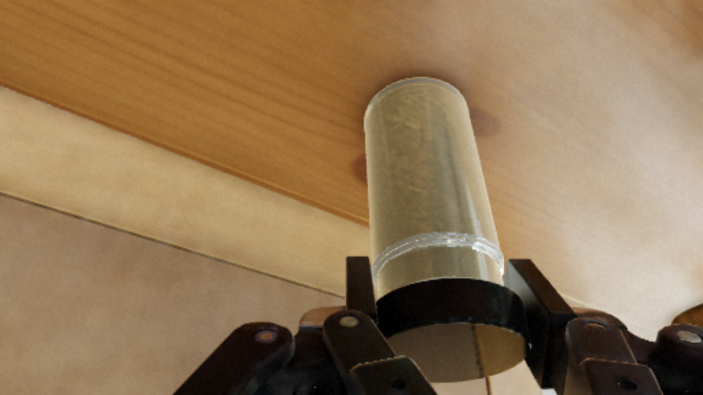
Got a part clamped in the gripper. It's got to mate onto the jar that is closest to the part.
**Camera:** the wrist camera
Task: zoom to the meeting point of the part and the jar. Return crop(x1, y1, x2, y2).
crop(250, 145, 500, 395)
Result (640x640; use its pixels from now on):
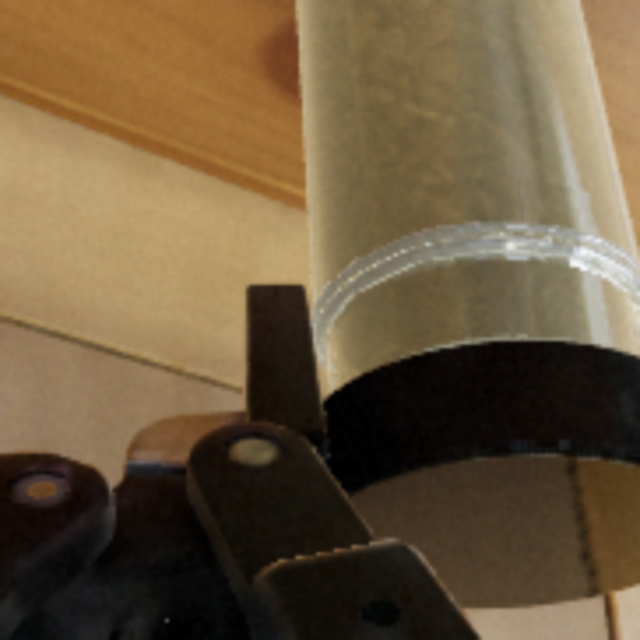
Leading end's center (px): (498, 436)
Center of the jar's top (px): (493, 417)
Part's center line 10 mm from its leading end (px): (508, 520)
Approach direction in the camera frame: [-0.02, -0.78, 0.62]
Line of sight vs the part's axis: 65°
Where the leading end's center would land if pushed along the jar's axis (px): (489, 374)
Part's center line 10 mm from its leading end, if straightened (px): (510, 520)
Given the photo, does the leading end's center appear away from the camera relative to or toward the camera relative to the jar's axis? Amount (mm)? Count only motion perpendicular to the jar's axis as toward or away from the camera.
11.1 mm toward
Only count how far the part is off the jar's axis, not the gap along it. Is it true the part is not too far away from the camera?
Yes
